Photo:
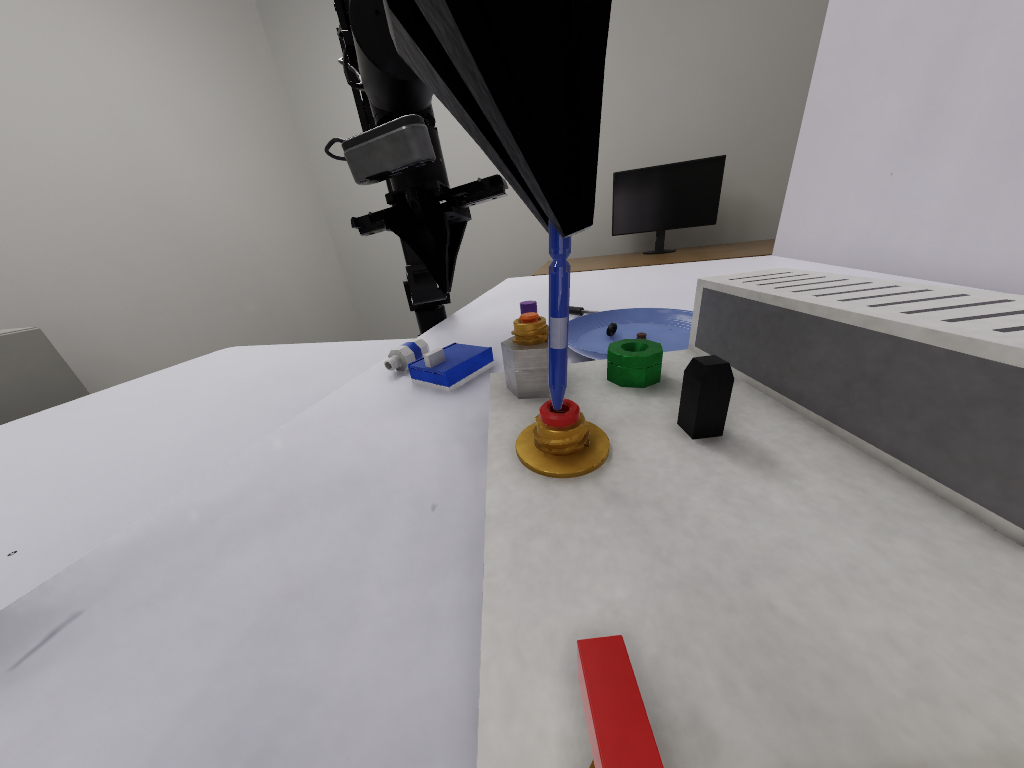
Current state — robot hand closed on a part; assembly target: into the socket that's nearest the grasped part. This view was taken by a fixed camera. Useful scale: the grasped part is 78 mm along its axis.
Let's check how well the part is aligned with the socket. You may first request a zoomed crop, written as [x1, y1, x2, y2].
[510, 320, 630, 440]
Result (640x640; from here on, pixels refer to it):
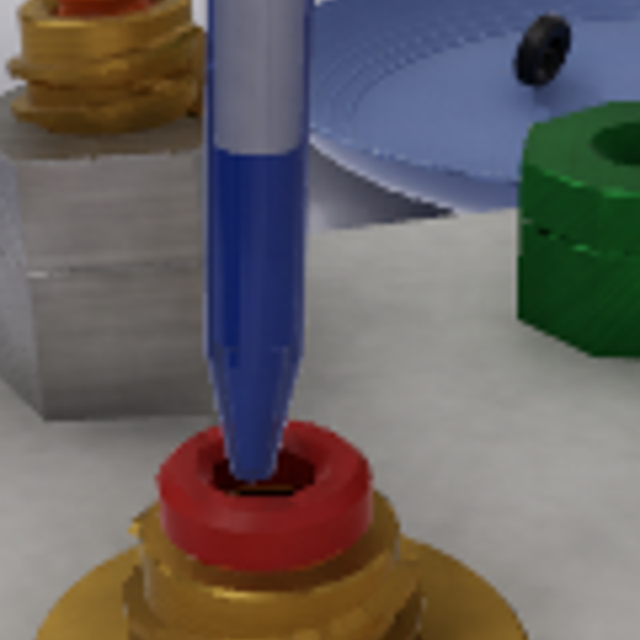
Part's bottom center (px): (251, 472)
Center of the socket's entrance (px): (262, 462)
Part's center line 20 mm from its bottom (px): (255, 241)
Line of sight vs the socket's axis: 59.9°
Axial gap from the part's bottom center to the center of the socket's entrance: 2.2 mm
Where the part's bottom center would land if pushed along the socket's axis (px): (253, 496)
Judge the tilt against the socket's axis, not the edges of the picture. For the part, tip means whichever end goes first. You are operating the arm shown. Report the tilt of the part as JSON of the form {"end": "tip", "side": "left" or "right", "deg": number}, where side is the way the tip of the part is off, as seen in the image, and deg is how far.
{"end": "tip", "side": "left", "deg": 3.7}
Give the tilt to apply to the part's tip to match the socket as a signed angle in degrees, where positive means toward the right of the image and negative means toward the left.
+3.7°
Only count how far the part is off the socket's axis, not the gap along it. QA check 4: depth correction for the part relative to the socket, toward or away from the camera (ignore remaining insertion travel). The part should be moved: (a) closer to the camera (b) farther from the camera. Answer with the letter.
b
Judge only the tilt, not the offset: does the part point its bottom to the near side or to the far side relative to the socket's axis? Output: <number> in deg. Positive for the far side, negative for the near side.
-1.7
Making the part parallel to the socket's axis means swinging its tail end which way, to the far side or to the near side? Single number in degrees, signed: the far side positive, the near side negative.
-1.7
